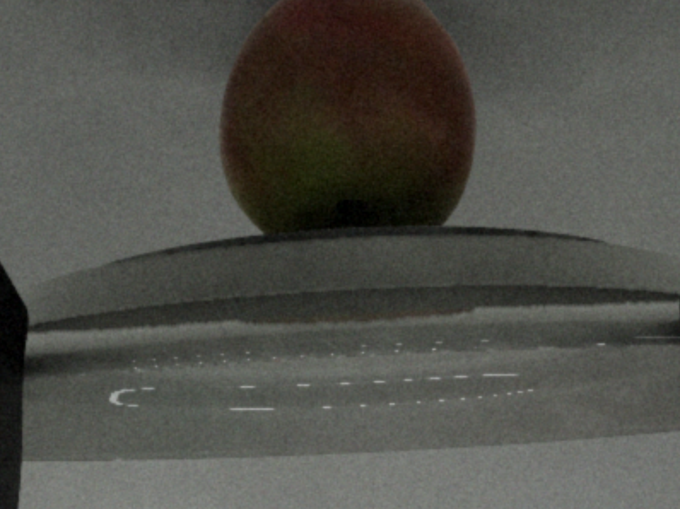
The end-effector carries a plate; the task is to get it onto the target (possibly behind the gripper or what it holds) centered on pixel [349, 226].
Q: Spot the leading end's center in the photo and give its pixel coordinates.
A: x=352, y=299

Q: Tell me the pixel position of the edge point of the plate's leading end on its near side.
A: x=349, y=226

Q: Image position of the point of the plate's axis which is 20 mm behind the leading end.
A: x=356, y=382

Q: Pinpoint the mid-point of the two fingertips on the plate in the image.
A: x=355, y=173

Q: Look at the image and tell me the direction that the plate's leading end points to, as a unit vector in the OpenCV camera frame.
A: [-0.05, -1.00, 0.09]

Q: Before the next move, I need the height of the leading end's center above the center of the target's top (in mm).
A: 26 mm

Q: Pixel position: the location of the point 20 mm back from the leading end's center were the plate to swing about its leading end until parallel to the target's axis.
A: x=356, y=373

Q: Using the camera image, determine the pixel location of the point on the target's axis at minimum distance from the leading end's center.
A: x=353, y=314

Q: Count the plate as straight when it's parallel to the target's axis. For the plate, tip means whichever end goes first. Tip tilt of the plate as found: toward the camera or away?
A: As found, the tip is tilted 20° toward the camera.

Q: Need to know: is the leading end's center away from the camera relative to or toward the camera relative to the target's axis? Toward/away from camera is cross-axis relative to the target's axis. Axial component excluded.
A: Toward

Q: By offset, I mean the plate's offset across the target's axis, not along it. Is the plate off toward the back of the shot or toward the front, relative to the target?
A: Toward the front
